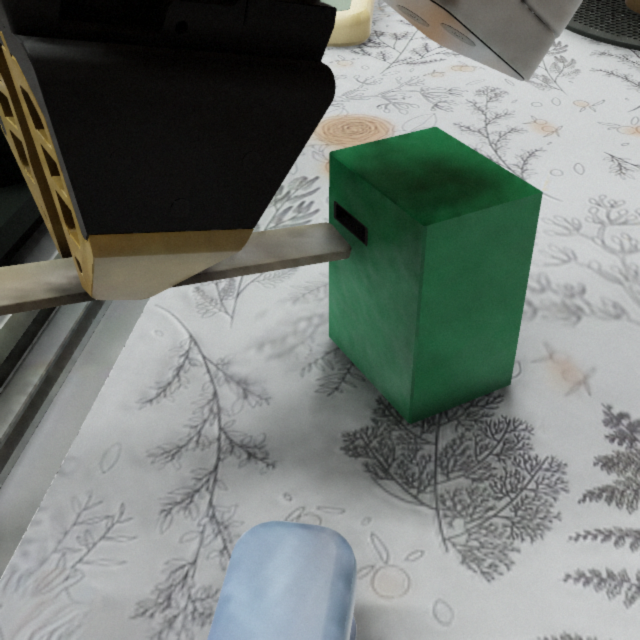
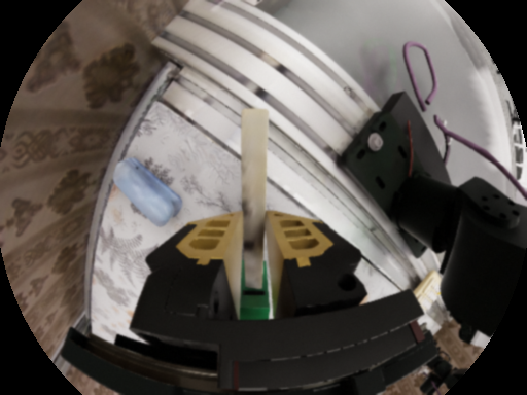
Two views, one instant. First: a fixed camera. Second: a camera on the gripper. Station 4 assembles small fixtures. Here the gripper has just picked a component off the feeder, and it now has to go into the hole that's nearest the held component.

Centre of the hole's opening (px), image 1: (350, 222)
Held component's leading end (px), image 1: (341, 239)
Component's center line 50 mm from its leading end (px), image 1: (169, 265)
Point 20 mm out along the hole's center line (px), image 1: (284, 241)
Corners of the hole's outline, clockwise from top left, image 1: (336, 203), (365, 227), (364, 243), (336, 218)
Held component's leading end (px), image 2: (253, 287)
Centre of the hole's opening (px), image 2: (253, 293)
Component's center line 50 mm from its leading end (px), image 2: (253, 240)
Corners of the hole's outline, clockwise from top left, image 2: (244, 290), (263, 291), (263, 295), (244, 294)
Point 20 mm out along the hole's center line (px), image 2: (254, 275)
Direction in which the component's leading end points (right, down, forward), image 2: [-0.03, 0.91, 0.42]
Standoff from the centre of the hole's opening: 2.8 mm
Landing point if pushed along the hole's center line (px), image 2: (253, 289)
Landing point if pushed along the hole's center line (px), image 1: (349, 236)
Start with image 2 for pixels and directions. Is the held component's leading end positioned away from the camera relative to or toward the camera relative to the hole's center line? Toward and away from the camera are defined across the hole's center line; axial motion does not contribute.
Away
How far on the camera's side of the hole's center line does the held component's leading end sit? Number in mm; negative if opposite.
-4.4
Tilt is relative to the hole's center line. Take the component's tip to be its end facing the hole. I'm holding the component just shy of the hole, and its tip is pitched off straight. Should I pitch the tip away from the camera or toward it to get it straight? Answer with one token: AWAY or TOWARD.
TOWARD
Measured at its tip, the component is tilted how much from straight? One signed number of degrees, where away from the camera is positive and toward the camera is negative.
+8°
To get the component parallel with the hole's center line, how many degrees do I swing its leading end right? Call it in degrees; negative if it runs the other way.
-1
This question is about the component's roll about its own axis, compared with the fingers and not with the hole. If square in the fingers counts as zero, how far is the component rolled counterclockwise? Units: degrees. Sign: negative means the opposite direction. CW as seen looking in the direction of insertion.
-10
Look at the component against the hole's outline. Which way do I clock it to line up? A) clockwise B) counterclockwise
B
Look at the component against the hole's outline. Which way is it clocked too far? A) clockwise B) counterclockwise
A
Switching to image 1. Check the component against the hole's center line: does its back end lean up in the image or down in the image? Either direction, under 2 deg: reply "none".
Up
